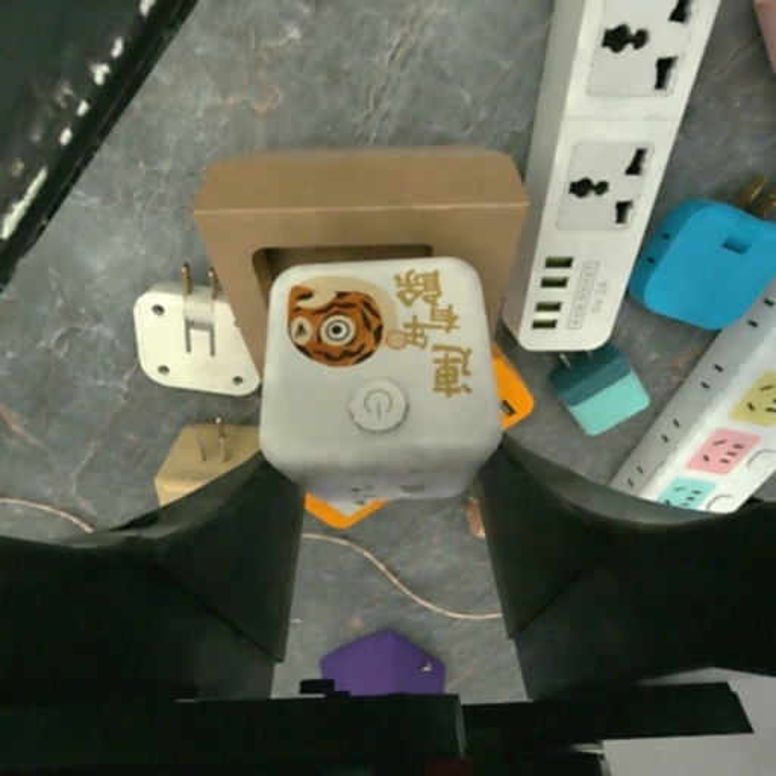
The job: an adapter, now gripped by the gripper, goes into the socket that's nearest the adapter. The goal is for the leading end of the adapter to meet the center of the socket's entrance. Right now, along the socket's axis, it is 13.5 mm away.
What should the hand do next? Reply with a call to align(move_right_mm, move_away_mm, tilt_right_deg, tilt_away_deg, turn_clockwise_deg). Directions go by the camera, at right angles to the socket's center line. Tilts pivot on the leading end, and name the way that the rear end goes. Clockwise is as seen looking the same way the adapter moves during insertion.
align(-9.7, 15.4, -1, -13, 2)

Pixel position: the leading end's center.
[378, 311]

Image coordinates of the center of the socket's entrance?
[351, 316]

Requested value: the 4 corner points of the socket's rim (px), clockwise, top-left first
[246, 247], [440, 243], [427, 366], [286, 370]

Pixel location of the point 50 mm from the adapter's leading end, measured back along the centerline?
[384, 460]

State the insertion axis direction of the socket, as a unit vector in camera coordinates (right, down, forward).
[-0.03, -0.81, 0.59]

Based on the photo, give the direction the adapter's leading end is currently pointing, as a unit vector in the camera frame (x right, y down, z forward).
[-0.04, -0.92, 0.39]

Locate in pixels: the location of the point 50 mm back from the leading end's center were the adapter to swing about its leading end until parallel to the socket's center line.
[381, 444]

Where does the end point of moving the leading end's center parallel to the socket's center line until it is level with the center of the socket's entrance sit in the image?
[378, 285]
